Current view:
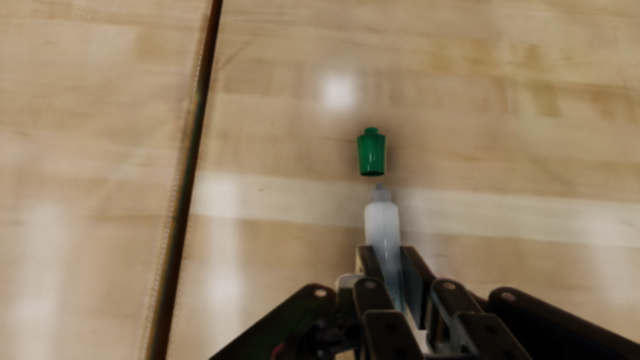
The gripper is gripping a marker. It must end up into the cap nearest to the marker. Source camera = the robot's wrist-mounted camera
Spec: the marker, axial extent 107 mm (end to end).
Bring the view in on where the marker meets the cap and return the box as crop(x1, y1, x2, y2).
crop(310, 150, 420, 260)
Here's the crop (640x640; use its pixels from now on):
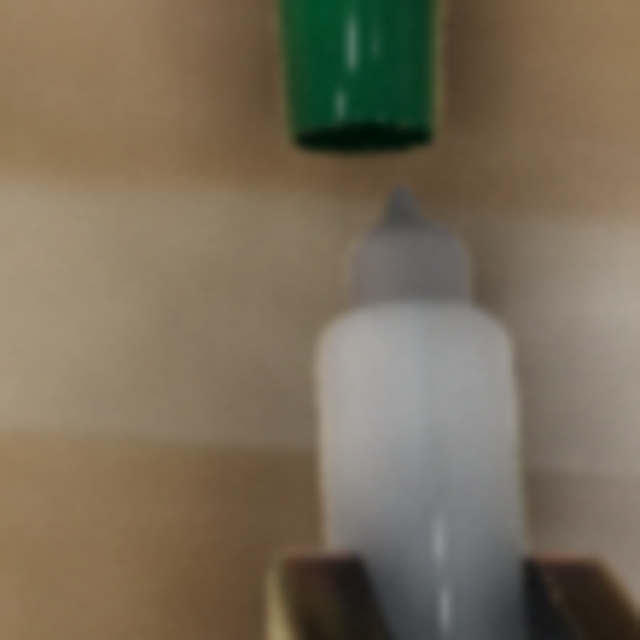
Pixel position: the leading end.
[401, 185]
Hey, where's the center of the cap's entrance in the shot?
[361, 139]
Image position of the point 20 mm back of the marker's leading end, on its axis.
[414, 380]
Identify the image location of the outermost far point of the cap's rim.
[362, 154]
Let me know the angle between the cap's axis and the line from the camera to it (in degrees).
77
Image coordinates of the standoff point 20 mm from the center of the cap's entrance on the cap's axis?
[366, 338]
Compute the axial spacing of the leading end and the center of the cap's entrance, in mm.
5.8
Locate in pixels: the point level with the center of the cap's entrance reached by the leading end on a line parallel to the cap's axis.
[399, 127]
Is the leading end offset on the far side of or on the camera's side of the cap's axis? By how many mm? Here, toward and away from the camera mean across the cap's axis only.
Can't tell exactly from this view: probably between 8.0 mm to the camera's side and 3.0 mm to the far side. I'd look again from closer, or from another side.
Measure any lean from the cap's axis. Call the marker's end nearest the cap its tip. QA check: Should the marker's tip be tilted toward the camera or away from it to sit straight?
The tip should be tilted 14° toward the camera.
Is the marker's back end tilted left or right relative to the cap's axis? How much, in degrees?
2° right
